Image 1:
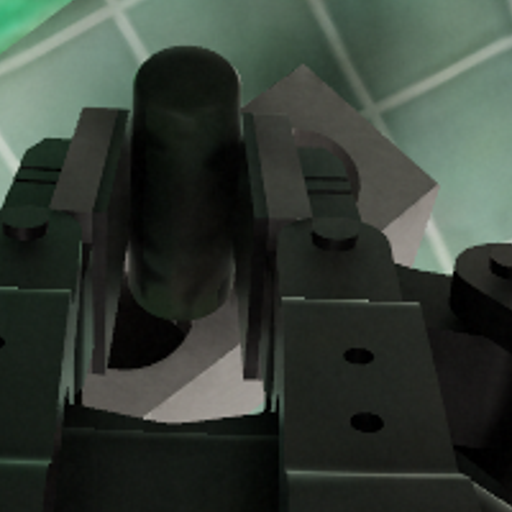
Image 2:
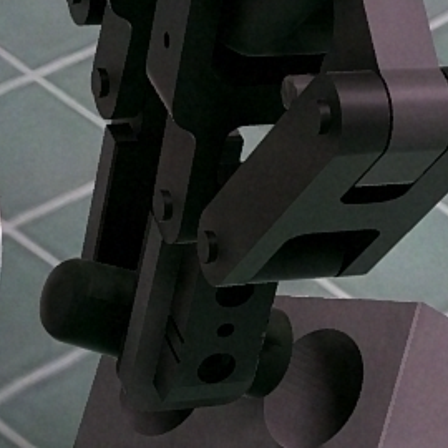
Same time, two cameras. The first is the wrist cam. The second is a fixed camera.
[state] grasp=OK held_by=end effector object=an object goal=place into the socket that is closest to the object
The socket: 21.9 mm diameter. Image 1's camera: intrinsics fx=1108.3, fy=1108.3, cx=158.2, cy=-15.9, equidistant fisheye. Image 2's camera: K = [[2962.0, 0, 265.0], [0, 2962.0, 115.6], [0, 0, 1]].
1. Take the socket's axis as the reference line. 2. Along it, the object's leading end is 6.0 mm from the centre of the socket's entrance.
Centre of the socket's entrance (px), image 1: (125, 306)
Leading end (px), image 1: (180, 279)
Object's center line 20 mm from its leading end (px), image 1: (183, 192)
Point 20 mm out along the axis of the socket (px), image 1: (118, 248)
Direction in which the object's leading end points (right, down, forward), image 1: [0.00, 0.80, 0.60]
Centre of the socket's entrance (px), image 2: (313, 389)
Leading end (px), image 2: (263, 352)
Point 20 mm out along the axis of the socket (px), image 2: (236, 348)
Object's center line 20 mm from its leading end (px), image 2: (169, 326)
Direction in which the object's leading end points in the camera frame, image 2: [0.78, 0.26, 0.57]
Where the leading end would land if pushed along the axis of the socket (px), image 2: (285, 364)
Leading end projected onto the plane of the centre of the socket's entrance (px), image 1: (181, 295)
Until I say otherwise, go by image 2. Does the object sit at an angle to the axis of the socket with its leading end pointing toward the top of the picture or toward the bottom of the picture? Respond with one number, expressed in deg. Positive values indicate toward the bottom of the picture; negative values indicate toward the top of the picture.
-10.3
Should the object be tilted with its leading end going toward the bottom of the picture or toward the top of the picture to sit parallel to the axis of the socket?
Down
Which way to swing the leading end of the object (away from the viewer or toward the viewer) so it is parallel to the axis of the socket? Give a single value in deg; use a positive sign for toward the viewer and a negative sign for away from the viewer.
-6.2
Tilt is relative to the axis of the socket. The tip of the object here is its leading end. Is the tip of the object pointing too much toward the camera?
Yes
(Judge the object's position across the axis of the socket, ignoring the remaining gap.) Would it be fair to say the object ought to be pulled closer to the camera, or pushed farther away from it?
pulled
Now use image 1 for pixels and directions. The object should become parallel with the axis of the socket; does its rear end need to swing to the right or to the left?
Left
